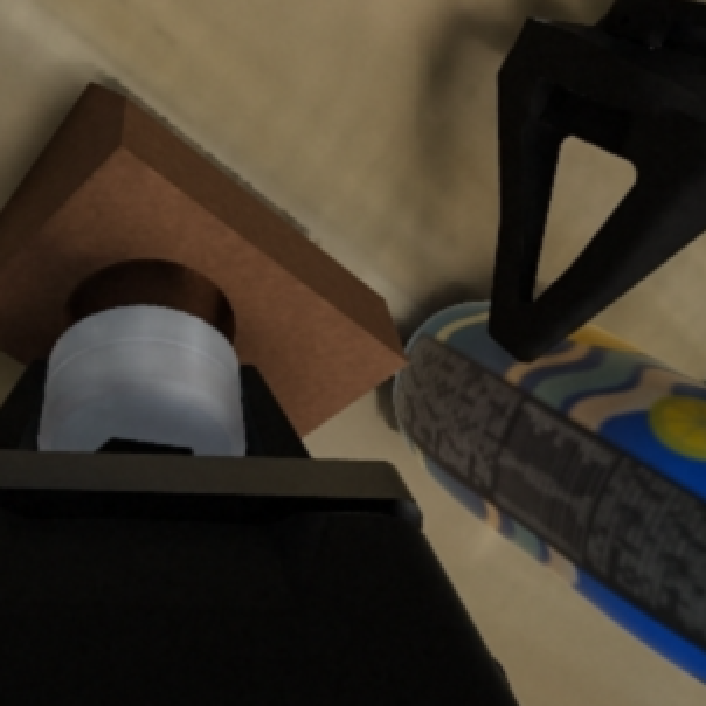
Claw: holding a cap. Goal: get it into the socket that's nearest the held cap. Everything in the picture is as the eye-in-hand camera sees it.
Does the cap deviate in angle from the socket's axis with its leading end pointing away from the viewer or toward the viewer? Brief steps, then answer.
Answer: If it were straight, the cap would be seen about 45° from end-on
It's seen about 49° from end-on
Its back end leans 49 - 45 = 4° away from the viewer, so its leading end points toward the viewer
Answer: Toward

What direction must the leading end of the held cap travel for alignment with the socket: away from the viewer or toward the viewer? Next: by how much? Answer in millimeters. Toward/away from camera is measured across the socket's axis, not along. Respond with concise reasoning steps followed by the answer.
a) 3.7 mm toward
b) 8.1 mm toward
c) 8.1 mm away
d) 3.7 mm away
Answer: Leading end at (143, 372), socket at (148, 328)
Gap along the axis ≈ 22.7 mm
Pushed straight in, it lands at (146, 303)
Its miss has a component of 25.6 px toward the viewer
Scale that way ≈ 3.15 px/mm
Offset = 25.6 / 3.15 = 8.1 mm
Answer: c
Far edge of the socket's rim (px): (145, 391)
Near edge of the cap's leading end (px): (146, 303)
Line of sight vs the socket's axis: 42°
